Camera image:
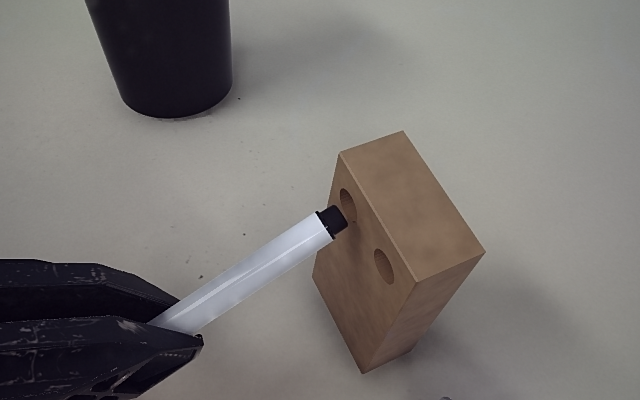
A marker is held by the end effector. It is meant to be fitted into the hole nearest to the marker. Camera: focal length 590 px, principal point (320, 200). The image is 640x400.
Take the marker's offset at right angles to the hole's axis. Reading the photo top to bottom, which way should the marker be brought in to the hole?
Toward the top
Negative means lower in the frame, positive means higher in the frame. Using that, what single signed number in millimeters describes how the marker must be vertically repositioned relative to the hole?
+1.7 mm
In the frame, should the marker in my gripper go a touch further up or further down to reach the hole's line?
up
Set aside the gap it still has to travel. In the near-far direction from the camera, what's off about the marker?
It's too near the camera.
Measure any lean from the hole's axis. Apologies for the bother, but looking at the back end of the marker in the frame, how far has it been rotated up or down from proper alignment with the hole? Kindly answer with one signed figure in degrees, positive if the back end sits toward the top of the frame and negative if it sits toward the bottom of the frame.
-13°
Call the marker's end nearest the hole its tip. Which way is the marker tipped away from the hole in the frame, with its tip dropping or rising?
rising
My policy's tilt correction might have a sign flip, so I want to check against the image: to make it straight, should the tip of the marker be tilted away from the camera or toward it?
The tip should be tilted away from the camera.
